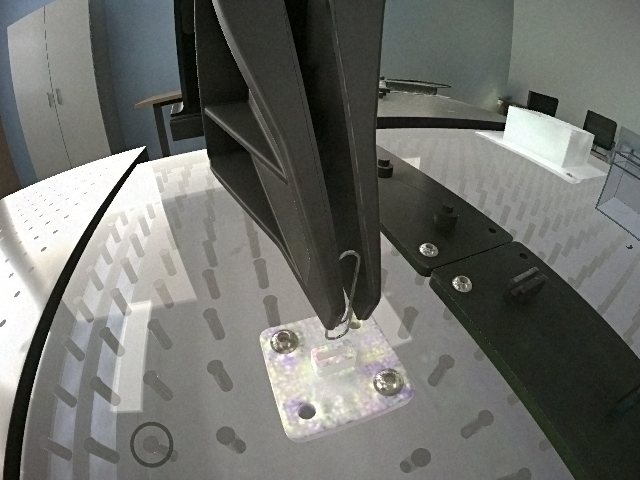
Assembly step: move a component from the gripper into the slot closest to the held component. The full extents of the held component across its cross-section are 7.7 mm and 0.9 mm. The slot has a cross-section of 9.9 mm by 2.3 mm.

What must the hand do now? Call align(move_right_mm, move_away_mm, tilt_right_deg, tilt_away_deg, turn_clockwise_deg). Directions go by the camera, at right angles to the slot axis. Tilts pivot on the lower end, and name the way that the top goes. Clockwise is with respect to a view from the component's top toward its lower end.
align(-0.4, -4.7, -3, 3, 1)
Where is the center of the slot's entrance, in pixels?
(333, 352)
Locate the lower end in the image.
(335, 338)
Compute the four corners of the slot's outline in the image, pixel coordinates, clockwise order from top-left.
(316, 354), (347, 345), (350, 350), (319, 360)
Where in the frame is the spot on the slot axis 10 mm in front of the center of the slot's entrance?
(334, 333)
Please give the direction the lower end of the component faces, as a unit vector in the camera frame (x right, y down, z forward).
[-0.05, 0.78, 0.62]
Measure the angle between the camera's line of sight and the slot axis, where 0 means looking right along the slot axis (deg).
31°
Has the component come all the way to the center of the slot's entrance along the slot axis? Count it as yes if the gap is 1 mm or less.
Yes
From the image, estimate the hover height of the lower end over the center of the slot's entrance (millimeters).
1 mm
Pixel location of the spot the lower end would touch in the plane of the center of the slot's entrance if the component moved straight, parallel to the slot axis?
(335, 340)
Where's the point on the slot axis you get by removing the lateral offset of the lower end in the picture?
(333, 351)
